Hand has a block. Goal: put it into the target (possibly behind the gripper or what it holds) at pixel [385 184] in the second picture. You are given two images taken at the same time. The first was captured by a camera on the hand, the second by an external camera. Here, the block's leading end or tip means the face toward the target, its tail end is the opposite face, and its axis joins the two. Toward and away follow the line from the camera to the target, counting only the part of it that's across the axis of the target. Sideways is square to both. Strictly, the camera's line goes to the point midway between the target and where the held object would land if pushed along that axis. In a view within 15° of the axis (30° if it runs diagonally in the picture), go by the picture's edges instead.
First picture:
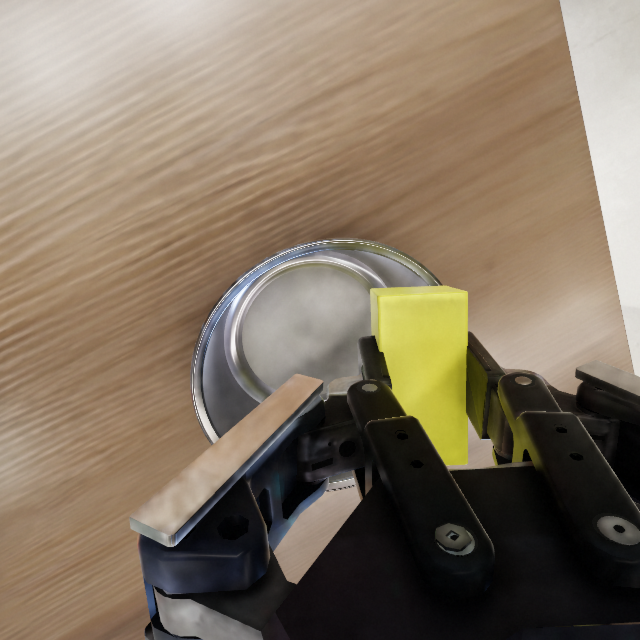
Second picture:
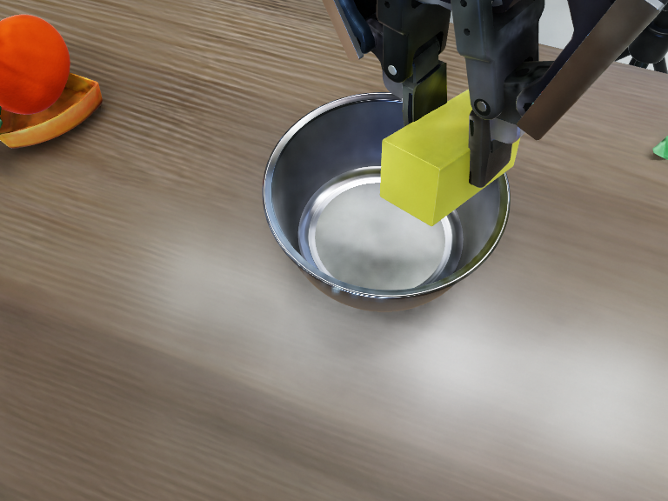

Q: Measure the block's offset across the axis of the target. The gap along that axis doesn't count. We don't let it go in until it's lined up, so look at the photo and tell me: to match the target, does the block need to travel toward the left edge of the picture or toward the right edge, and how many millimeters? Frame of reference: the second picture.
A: Toward the left edge, 28 mm

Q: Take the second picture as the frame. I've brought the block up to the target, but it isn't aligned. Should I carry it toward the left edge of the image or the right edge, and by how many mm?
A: The left edge, 28 mm

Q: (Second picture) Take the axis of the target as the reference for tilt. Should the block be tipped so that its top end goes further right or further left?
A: right

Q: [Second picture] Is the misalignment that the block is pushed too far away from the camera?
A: No

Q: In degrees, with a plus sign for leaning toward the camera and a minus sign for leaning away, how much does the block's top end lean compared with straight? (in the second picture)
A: -17°
